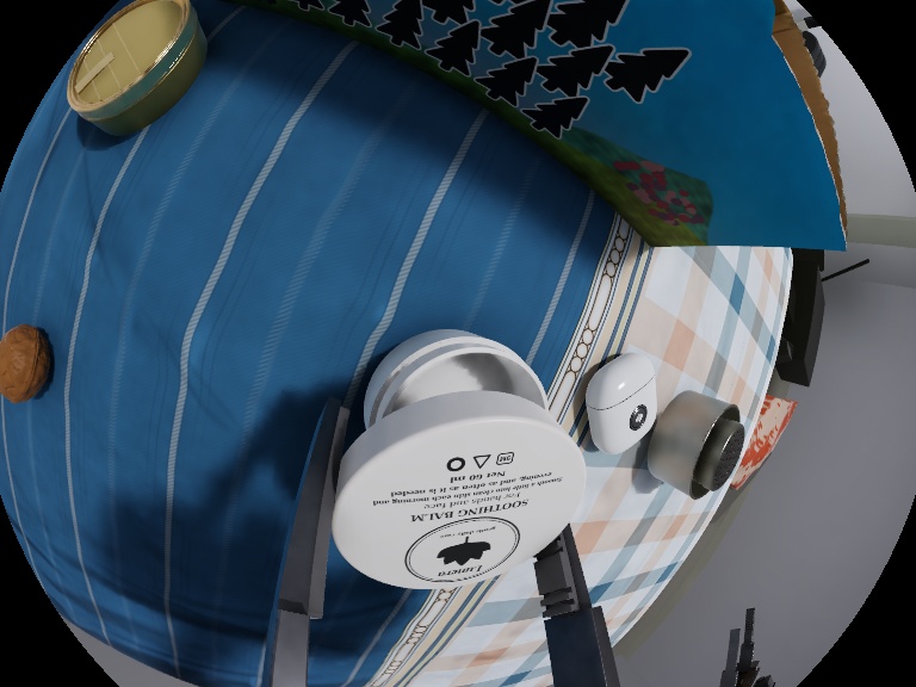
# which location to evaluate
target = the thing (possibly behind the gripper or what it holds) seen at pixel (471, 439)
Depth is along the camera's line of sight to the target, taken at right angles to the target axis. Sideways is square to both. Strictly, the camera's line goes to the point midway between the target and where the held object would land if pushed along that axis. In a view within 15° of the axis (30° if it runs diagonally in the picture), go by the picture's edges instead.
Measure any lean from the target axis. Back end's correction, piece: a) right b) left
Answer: a
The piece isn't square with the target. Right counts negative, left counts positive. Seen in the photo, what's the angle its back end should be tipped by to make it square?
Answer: -10.0°
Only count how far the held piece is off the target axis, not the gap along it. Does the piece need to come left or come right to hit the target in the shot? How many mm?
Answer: Right, 14 mm
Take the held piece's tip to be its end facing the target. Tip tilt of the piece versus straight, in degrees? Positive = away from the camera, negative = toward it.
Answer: -6.9°
